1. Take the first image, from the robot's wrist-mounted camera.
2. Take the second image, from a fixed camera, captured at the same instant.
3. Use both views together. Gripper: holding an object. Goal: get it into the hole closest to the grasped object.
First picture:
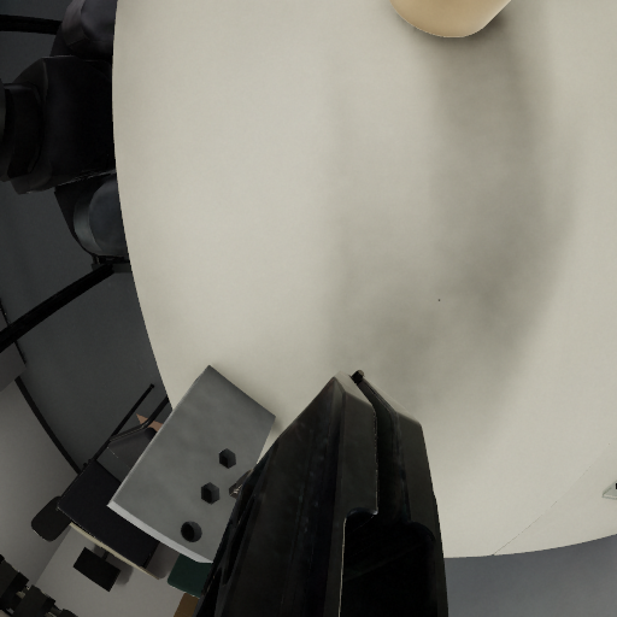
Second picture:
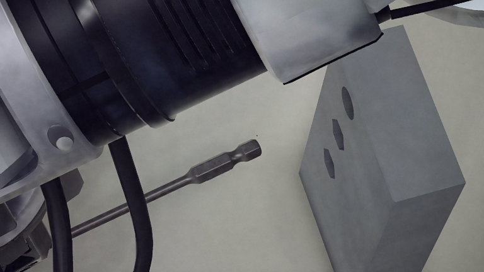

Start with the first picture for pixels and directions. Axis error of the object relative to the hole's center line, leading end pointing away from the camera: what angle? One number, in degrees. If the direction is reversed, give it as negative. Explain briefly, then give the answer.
Leading end at (234, 492)
50 mm back along its center line: (279, 452)
If it were straight, that would be at (296, 467)
The difference has a component of 6.9 px closer to the camera
At about 2.0 px/mm, that's 6.9 / 2.0 = 3.4 mm
Its tail end leans asin(3.4 / 50) = 4° that way, so its leading end points farther from the camera
Answer: +4
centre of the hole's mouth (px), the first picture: (210, 493)
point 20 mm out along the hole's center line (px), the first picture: (225, 487)
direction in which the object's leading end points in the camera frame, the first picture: [-0.51, 0.72, 0.47]
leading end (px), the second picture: (258, 146)
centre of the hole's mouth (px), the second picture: (338, 134)
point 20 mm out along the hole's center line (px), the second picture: (285, 148)
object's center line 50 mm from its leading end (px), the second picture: (131, 205)
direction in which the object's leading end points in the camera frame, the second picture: [0.89, -0.41, 0.21]
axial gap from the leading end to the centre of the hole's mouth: 30.2 mm
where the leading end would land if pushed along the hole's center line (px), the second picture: (338, 124)
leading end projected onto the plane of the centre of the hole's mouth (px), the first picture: (209, 501)
